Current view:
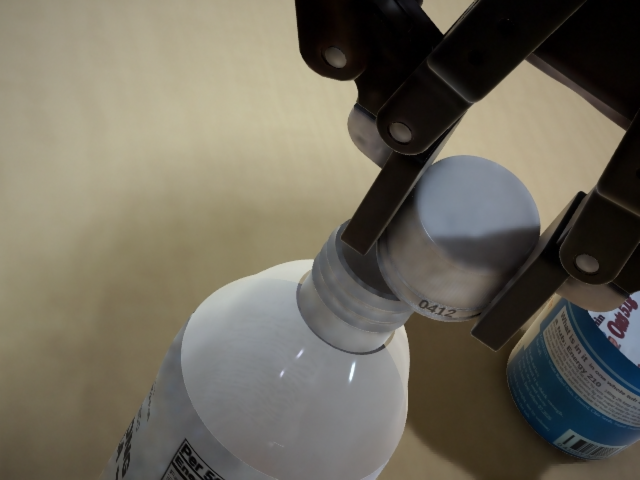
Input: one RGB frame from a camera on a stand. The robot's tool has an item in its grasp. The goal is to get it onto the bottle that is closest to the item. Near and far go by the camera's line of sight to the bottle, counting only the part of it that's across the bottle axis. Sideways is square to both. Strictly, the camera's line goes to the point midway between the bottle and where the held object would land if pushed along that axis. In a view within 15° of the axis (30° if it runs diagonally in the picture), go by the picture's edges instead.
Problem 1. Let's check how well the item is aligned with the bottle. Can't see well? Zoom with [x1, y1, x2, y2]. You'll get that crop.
[290, 90, 580, 380]
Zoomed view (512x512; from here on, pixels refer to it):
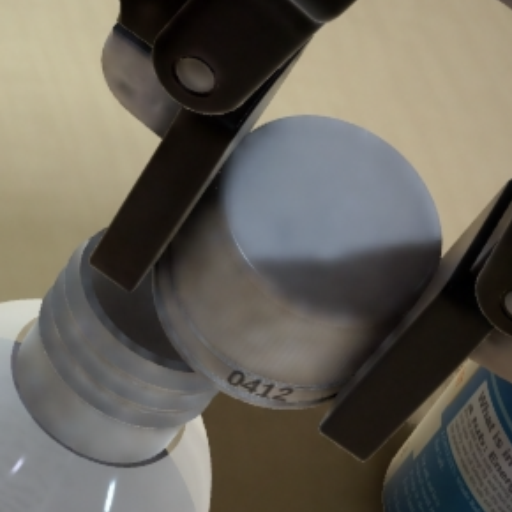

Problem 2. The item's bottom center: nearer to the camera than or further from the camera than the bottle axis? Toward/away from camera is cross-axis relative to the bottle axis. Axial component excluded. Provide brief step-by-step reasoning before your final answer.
Bottom at [267, 298], bottle at [166, 295]
Gap along the axis ≈ 4.9 mm
Pushed straight on, it lands at [250, 319]
Its miss has a component of 31.4 px further from the camera
Scale that way ≈ 4.95 px/mm
Offset = 31.4 / 4.95 = 6.3 mm
Answer: further

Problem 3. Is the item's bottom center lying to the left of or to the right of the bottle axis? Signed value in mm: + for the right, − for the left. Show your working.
Bottom at [267, 298], bottle at [166, 295]
Gap along the axis ≈ 4.9 mm
Pushed straight on, it lands at [250, 319]
Its miss has a component of 82.2 px to the right
Scale that way ≈ 7.53 px/mm
Offset = 82.2 / 7.53 = 10.9 mm
Answer: +10.9

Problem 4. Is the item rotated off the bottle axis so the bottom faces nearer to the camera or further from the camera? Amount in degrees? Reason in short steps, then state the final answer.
Bottom at [267, 298]
20 mm back along its center line: [323, 226]
If it were straight, that would be at [343, 202]
The difference has a component of 26.7 px nearer to the camera
At about 4.84 px/mm, that's 26.7 / 4.84 = 5.5 mm
Its back end leans asin(5.5 / 20) = 16° that way, so its bottom points further from the camera
Answer: 16° further
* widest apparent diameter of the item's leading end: 246 px
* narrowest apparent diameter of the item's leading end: 202 px
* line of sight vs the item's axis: 34°
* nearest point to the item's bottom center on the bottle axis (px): [182, 272]
